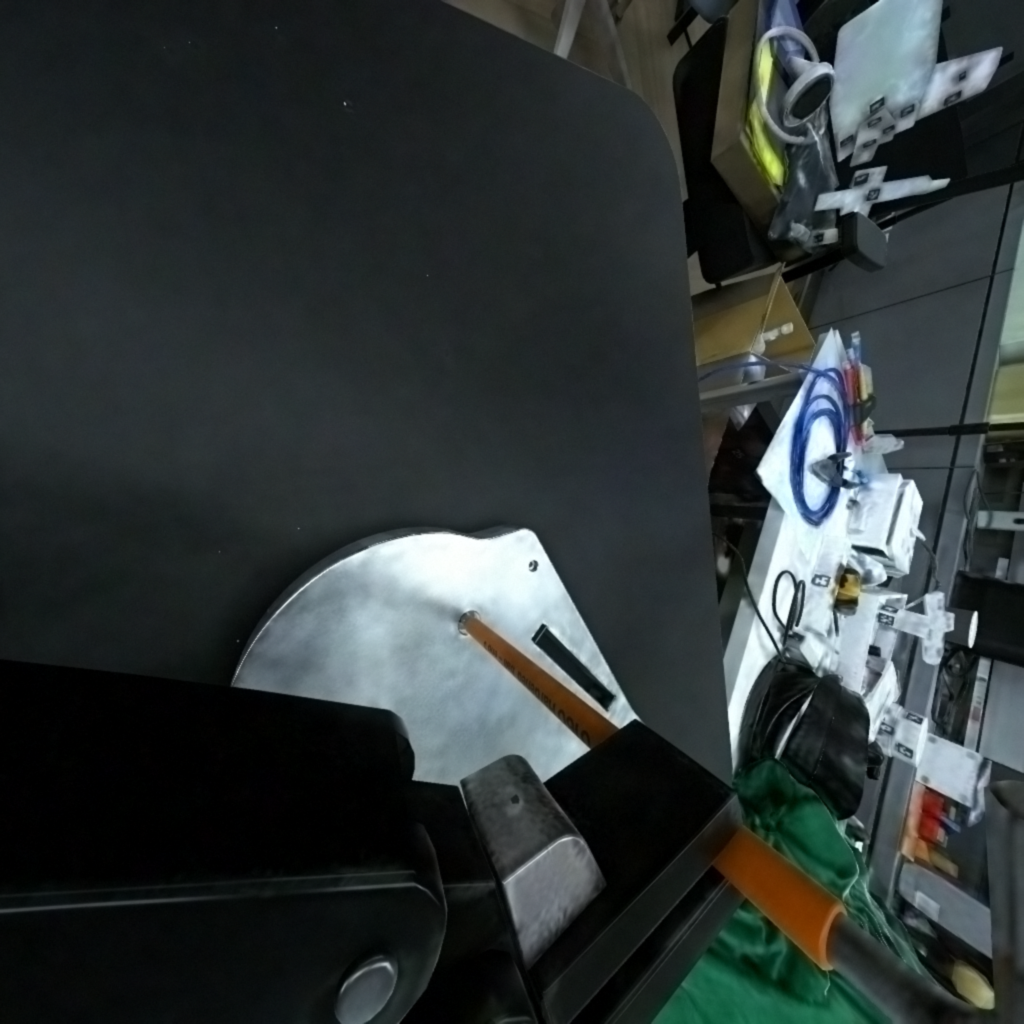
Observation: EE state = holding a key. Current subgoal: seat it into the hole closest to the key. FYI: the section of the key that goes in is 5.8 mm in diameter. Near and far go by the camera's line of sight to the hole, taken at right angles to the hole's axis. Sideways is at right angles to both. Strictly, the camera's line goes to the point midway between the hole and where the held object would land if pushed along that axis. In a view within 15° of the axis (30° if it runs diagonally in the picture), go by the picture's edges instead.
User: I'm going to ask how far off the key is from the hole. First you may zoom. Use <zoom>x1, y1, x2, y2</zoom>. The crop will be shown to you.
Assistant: <zoom>410, 560, 510, 660</zoom>
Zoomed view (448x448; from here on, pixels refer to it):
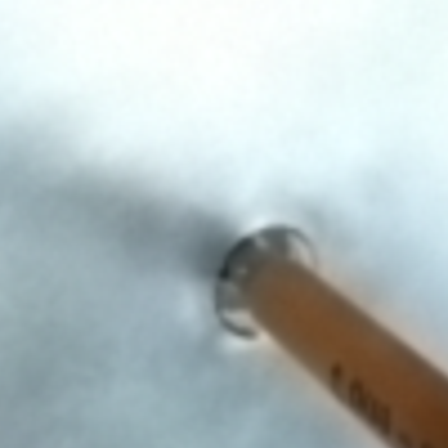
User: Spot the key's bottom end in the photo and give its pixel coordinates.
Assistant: (245, 263)
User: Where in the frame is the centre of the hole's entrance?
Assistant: (267, 282)
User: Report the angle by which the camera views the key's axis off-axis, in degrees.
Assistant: 26°
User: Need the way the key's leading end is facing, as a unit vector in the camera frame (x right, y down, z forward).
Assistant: [-0.46, 0.00, 0.89]
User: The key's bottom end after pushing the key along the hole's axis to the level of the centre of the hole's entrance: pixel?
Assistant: (243, 261)
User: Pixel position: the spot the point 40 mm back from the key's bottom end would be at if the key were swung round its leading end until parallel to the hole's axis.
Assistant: (429, 420)
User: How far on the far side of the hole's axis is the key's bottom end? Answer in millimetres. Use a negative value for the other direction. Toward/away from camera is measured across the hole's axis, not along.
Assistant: -4
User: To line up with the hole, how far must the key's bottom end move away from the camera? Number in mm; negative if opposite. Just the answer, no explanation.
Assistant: 4
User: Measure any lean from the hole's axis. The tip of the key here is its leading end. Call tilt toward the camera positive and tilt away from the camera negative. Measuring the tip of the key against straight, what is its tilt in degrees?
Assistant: -7°
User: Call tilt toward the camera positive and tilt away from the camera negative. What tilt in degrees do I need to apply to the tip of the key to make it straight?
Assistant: +7°
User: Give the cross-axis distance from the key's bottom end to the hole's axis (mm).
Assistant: 4 mm
